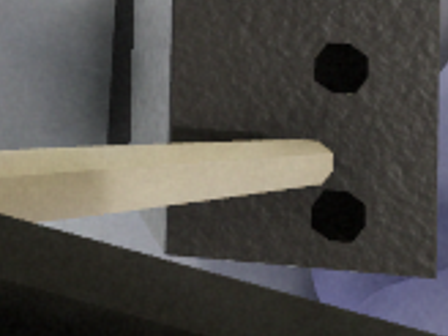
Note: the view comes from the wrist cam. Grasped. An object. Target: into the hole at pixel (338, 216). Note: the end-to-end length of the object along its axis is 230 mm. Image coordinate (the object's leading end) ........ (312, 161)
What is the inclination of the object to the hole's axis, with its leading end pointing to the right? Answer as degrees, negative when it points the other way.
+22.7
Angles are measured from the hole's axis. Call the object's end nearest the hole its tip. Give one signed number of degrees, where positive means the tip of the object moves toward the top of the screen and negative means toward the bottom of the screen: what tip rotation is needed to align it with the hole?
4.8
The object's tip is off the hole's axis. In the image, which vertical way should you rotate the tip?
Up
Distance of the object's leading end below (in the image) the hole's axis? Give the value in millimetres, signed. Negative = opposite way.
-8.3
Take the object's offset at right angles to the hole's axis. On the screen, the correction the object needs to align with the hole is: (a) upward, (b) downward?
(b) downward
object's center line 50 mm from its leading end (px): (210, 169)
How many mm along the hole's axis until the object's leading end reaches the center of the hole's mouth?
Can't tell exactly when looking along the axis: roughly 4 to 29 mm. A look from the side would settle it.
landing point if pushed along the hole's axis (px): (301, 155)
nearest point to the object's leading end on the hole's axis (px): (350, 224)
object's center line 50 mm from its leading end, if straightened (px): (409, 219)
